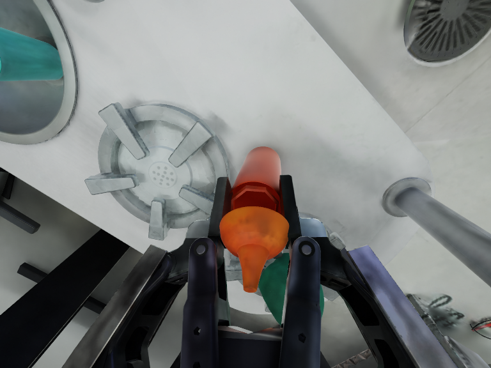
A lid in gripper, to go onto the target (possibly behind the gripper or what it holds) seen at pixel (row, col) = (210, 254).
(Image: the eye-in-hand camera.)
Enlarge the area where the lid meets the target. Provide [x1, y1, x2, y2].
[170, 130, 350, 310]
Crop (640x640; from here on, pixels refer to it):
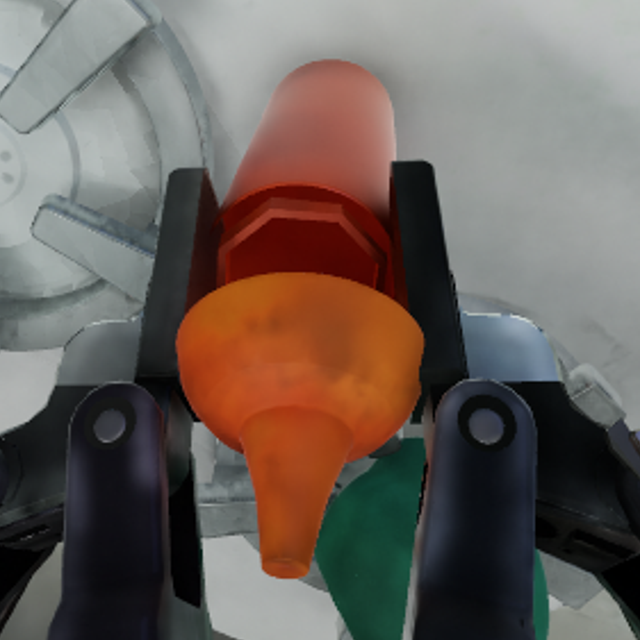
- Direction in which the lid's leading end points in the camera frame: [0.05, -0.64, 0.77]
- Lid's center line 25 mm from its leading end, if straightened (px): (294, 496)
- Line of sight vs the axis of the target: 32°
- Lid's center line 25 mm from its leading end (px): (297, 532)
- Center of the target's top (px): (299, 286)
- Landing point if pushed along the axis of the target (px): (303, 287)
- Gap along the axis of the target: 18.0 mm

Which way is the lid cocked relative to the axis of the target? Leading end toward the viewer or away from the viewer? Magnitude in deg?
Toward, 16°

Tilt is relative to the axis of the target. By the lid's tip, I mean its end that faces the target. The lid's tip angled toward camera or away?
toward
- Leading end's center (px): (300, 354)
